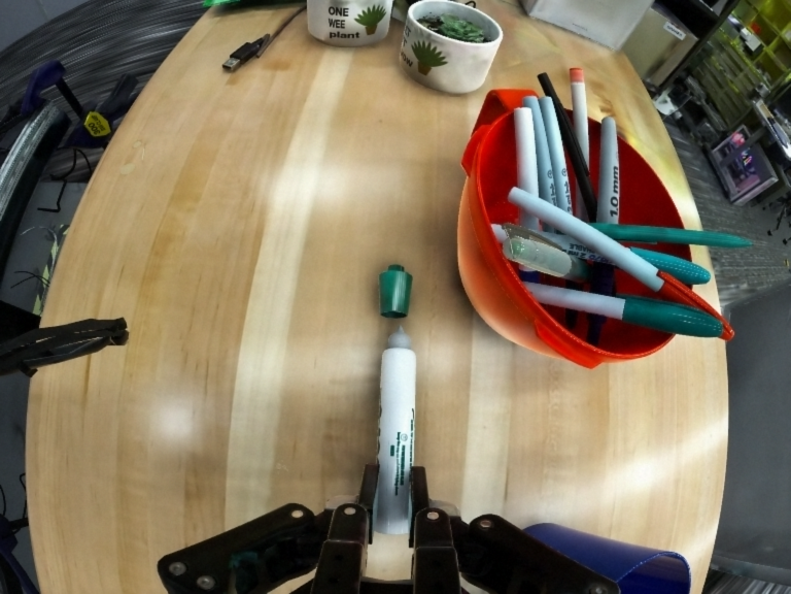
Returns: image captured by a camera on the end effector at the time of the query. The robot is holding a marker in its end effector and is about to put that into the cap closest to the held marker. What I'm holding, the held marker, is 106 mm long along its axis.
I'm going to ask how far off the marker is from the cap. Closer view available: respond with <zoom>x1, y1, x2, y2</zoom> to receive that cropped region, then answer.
<zoom>320, 280, 460, 420</zoom>
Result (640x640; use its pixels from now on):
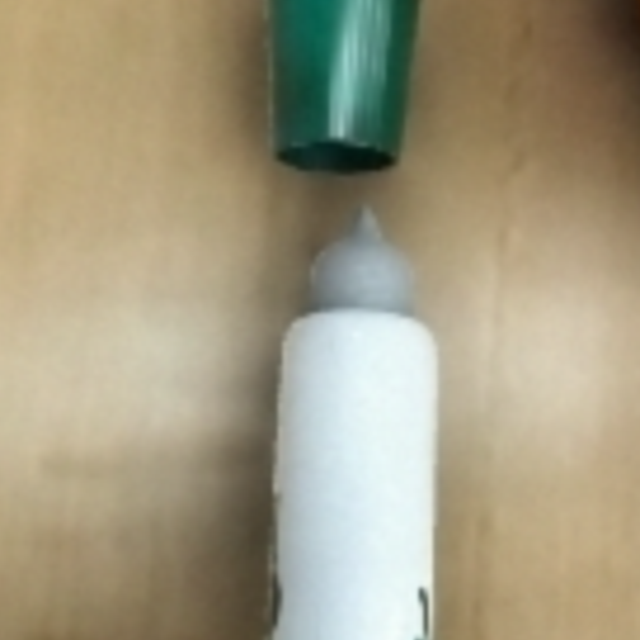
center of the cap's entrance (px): (336, 158)
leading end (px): (364, 207)
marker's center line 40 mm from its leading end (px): (352, 550)
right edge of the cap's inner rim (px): (395, 161)
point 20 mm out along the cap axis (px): (329, 328)
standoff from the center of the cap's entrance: 5.7 mm
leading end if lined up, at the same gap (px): (334, 206)
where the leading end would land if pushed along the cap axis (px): (366, 159)
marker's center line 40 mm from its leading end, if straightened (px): (351, 555)
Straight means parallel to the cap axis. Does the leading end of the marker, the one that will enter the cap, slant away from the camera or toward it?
away
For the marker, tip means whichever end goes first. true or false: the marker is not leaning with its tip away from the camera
false
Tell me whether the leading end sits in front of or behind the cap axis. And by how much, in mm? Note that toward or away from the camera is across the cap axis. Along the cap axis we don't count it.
Hard to tell from this view: somewhere between 7.0 mm in front and 3.0 mm behind. I'd look again from closer, or from another side.
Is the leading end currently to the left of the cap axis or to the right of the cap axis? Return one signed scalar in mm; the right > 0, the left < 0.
3.5
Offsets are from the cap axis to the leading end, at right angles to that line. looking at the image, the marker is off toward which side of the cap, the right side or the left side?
the right side
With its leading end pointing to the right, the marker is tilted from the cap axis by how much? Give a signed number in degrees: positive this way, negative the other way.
0
